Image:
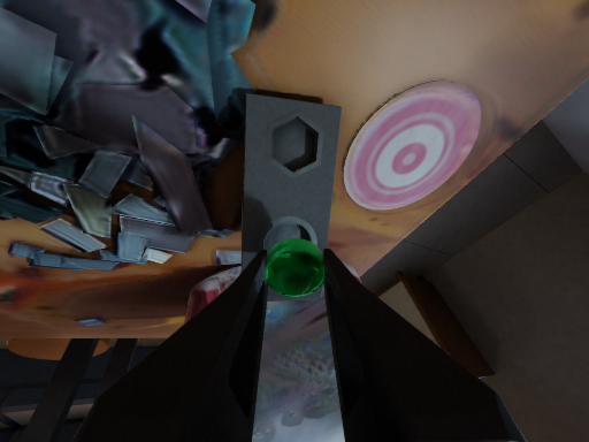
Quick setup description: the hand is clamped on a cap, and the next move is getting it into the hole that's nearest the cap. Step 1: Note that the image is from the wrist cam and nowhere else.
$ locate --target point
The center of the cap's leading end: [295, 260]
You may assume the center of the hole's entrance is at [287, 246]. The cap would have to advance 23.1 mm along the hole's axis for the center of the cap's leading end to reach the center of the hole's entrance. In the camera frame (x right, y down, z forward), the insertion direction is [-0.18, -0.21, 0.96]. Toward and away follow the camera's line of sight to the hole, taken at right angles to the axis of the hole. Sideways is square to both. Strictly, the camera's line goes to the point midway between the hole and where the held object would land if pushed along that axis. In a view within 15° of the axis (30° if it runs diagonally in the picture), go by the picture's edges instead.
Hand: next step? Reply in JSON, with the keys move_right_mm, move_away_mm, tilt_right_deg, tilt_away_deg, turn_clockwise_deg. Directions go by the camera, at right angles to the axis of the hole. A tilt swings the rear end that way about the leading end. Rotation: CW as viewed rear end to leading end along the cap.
{"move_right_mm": -0.3, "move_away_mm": -0.3, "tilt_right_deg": 16, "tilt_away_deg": -12, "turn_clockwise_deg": 0}
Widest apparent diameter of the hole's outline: 49 px
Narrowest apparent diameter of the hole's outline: 46 px
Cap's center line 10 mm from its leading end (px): [295, 273]
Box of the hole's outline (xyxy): [262, 222, 311, 269]
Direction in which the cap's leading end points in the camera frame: [-0.01, -0.49, 0.87]
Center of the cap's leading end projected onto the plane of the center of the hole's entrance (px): [288, 246]
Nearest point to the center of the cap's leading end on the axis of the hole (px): [294, 260]
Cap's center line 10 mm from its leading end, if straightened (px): [299, 268]
